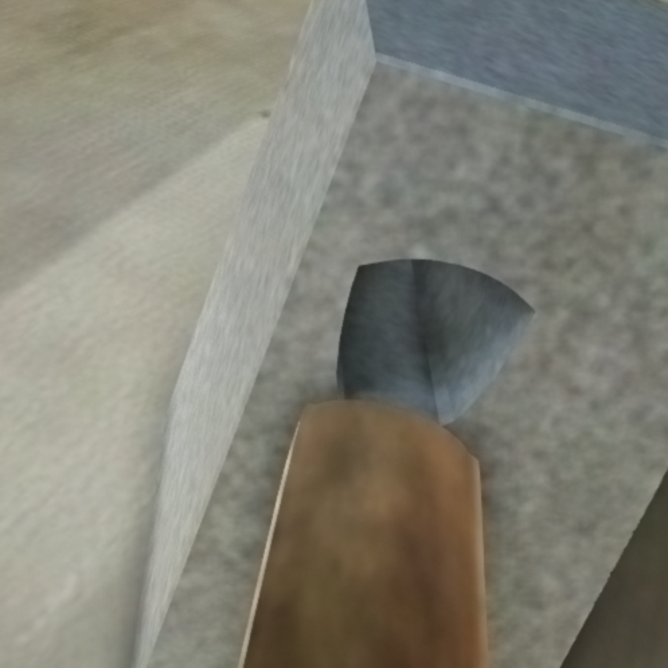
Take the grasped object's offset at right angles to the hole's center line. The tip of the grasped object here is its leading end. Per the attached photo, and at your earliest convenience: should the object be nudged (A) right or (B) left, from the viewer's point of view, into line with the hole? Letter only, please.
A
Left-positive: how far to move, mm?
-5 mm
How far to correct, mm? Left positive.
-5 mm
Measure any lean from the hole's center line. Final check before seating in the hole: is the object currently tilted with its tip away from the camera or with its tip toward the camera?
It is tilted with its tip 2° away from the camera.
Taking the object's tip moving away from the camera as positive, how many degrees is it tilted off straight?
2°
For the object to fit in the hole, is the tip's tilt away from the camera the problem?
Yes
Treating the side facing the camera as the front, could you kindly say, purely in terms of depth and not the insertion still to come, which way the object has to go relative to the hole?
Toward the front
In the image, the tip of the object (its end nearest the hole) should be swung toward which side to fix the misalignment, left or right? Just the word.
left
